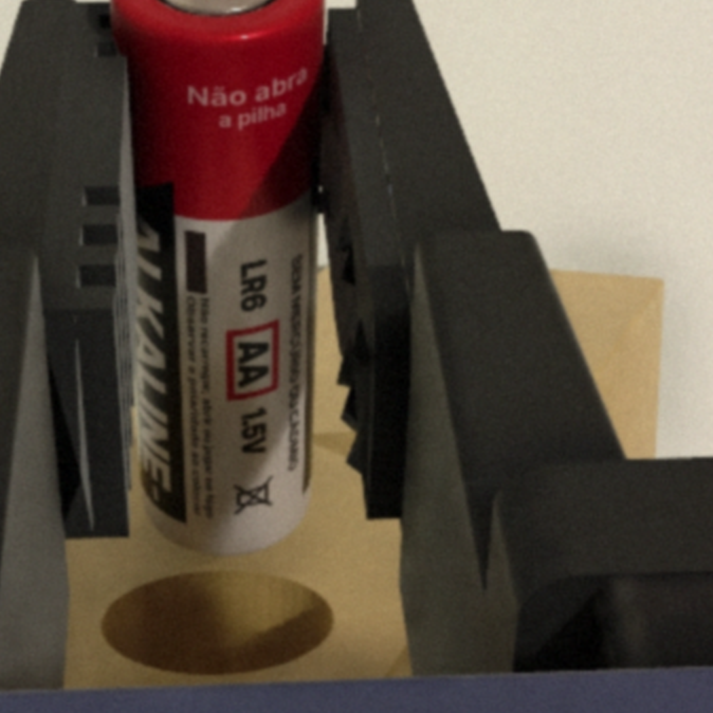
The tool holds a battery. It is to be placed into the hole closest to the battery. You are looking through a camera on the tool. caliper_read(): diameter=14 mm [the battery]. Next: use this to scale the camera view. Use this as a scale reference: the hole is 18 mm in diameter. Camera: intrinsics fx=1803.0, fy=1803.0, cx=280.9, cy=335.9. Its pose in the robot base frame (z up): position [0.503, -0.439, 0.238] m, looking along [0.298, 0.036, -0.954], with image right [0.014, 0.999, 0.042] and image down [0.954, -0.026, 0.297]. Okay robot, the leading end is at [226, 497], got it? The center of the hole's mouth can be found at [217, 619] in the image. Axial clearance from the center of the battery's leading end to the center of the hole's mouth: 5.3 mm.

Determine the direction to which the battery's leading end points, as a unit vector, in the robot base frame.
[0.91, 0.00, -0.41]
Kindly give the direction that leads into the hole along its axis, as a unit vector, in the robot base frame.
[1.00, 0.00, 0.00]
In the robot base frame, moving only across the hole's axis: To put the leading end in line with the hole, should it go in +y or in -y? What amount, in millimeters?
-y, 0.9 mm
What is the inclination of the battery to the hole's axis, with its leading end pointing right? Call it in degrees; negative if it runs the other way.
0
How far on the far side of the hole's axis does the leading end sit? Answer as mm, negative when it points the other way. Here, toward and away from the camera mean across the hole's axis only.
+11.6
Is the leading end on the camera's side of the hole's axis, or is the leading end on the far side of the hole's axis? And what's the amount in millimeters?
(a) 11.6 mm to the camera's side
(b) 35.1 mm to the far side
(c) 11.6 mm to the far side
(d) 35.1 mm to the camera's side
c
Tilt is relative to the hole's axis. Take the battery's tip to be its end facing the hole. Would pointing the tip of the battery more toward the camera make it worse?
No
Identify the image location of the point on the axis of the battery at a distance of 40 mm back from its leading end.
[219, 93]
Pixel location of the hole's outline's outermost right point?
[333, 615]
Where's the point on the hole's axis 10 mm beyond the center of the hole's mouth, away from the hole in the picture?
[214, 499]
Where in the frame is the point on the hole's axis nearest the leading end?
[215, 556]
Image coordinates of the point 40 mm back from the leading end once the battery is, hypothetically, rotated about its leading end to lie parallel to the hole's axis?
[214, 10]
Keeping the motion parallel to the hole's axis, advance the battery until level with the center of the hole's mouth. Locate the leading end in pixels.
[227, 556]
